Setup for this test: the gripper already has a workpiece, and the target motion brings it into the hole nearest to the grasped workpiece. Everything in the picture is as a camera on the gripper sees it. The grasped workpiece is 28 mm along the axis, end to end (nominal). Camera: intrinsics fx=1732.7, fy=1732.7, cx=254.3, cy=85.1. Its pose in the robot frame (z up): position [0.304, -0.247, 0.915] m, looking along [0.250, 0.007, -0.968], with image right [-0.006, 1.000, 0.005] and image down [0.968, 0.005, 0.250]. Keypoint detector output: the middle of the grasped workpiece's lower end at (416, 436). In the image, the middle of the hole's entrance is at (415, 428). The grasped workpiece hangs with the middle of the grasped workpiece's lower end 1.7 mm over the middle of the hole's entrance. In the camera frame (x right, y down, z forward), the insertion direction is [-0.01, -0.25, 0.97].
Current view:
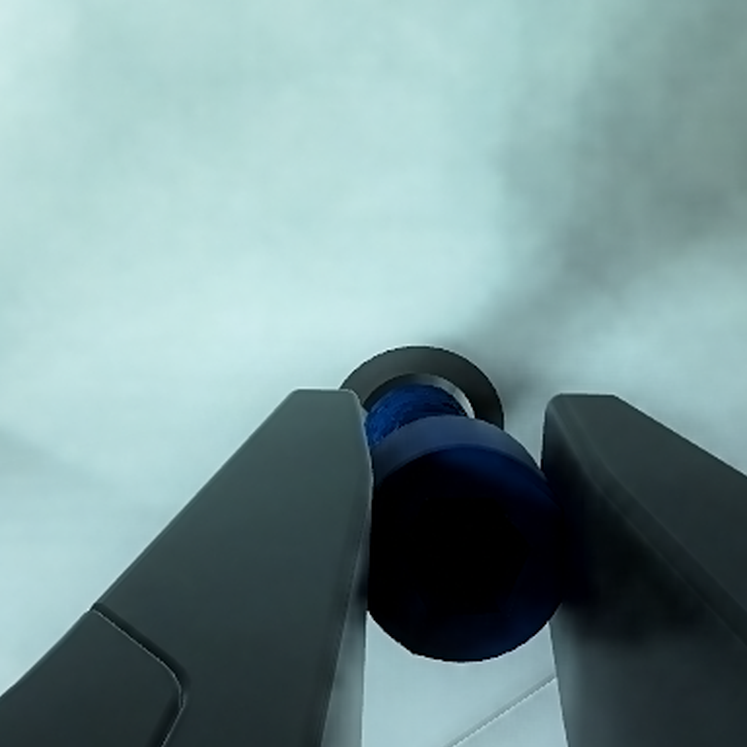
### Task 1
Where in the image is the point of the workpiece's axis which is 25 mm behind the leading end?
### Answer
(456, 538)
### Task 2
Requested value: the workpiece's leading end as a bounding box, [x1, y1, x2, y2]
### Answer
[361, 382, 471, 491]
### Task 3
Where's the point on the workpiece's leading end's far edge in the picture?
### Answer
(428, 490)
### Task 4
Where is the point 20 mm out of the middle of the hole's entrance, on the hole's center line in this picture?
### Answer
(446, 568)
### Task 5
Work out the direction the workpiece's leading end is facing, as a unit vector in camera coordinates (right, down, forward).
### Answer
[0.00, -0.04, 1.00]
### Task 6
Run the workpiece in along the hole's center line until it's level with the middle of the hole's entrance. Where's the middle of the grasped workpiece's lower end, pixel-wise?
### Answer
(414, 426)
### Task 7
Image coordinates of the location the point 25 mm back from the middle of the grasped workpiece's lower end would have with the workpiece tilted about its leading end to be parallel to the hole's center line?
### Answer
(456, 625)
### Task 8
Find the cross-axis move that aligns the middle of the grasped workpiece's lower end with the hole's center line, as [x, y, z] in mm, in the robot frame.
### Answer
[0.2, 0.1, 0.0]
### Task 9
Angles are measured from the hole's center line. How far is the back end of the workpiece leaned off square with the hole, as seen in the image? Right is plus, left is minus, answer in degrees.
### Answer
2°
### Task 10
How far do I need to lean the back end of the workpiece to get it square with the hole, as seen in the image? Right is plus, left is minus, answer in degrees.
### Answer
-2°
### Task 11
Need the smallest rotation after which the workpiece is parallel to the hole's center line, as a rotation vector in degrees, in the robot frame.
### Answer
[0, 12, 0]
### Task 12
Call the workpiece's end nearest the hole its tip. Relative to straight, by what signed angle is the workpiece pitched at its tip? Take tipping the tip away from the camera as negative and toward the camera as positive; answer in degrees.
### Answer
-12°
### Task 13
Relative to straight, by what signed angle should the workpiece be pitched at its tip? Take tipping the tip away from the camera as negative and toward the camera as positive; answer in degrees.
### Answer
+12°
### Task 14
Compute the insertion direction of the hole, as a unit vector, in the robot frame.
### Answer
[0.00, 0.00, -1.00]
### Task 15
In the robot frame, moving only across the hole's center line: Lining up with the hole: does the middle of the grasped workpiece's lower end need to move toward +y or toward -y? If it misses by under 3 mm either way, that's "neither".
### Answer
neither
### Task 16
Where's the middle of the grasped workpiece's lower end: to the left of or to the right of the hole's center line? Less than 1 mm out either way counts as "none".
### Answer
none
